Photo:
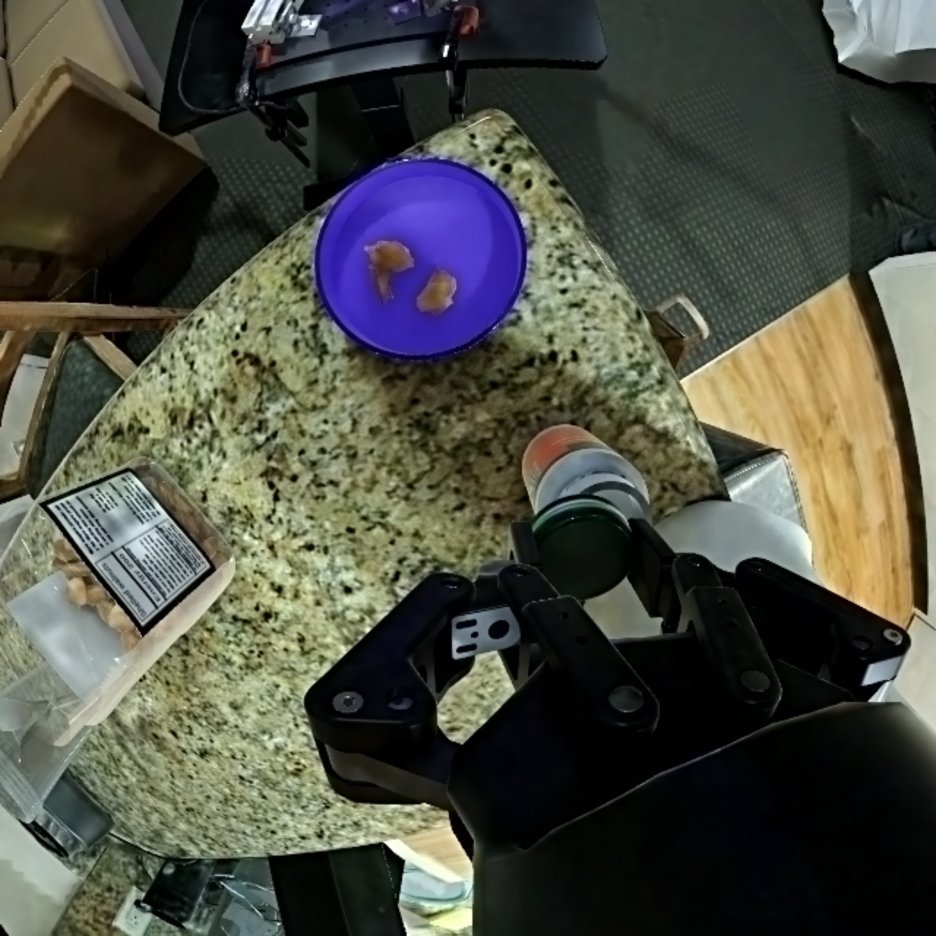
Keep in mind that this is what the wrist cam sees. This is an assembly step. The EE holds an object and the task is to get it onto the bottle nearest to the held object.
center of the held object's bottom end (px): x=576, y=539
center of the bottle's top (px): x=607, y=527
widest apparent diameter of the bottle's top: 95 px
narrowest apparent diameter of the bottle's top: 84 px
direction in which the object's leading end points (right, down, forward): [0.02, -0.46, 0.89]
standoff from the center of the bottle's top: 6.8 mm
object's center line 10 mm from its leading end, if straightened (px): x=582, y=549
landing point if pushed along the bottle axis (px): x=573, y=532

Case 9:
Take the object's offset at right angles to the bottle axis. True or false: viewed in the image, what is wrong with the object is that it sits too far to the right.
False

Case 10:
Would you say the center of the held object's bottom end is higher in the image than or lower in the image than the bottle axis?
lower

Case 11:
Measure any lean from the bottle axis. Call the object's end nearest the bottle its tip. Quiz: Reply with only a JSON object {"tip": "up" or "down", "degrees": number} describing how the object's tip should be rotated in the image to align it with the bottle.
{"tip": "down", "degrees": 14}

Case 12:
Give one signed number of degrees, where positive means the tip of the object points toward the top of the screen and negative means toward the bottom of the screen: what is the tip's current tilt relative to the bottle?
14
